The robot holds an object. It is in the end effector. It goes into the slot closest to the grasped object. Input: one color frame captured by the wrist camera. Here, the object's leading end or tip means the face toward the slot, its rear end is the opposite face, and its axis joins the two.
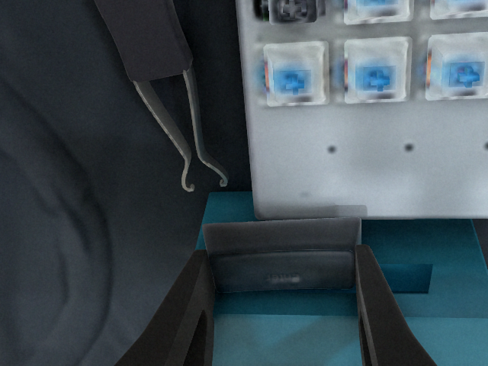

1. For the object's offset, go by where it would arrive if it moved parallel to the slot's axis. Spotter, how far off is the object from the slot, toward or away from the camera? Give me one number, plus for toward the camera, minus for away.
+2.2 mm
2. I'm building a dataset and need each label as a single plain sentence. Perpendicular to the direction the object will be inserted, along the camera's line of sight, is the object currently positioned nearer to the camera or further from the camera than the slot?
It is positioned nearer to the camera.
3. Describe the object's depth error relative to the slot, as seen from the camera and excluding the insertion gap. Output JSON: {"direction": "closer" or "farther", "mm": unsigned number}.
{"direction": "closer", "mm": 2.2}
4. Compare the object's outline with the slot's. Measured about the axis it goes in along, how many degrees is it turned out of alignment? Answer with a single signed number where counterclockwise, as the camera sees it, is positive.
+2.0 degrees
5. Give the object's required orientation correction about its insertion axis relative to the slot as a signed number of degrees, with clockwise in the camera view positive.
2.0°
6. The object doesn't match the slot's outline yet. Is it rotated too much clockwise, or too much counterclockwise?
It's rotated too much counterclockwise.
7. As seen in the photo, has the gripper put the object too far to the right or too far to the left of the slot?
It has put it too far to the left.
